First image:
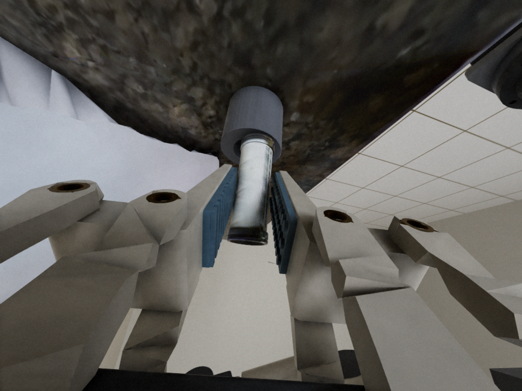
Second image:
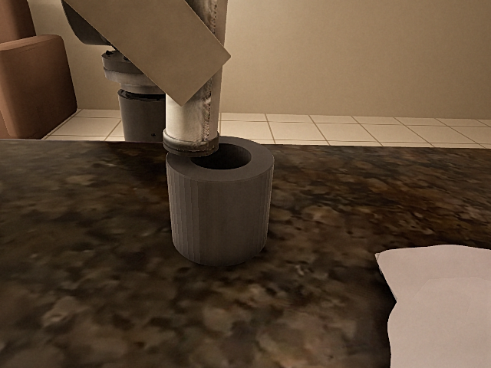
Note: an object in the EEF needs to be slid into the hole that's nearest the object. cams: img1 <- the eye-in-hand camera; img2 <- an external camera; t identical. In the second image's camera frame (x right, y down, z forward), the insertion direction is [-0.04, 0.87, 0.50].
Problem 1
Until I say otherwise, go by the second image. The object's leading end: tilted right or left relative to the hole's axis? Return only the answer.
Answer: left

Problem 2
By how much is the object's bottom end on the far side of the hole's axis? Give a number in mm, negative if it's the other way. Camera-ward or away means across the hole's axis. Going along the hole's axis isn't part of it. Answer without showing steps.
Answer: 3
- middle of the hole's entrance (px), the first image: [250, 150]
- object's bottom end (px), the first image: [258, 143]
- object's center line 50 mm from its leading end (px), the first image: [249, 225]
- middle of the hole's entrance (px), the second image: [220, 155]
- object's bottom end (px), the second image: [191, 146]
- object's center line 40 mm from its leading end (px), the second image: [195, 27]
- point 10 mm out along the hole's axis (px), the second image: [220, 129]
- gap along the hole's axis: 2 mm
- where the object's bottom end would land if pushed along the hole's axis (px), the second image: [191, 152]
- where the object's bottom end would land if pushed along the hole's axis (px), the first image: [258, 140]

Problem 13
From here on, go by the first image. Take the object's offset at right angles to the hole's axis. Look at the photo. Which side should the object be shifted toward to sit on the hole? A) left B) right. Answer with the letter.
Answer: A

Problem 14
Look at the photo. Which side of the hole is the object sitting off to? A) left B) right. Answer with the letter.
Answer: B

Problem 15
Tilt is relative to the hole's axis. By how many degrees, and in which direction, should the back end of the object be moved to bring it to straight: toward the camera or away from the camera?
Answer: 4°, toward the camera

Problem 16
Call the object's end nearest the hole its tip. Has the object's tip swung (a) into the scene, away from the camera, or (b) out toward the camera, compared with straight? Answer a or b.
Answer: b

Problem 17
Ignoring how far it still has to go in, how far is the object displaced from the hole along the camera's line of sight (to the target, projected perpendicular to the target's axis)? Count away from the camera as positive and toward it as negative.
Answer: -10 mm
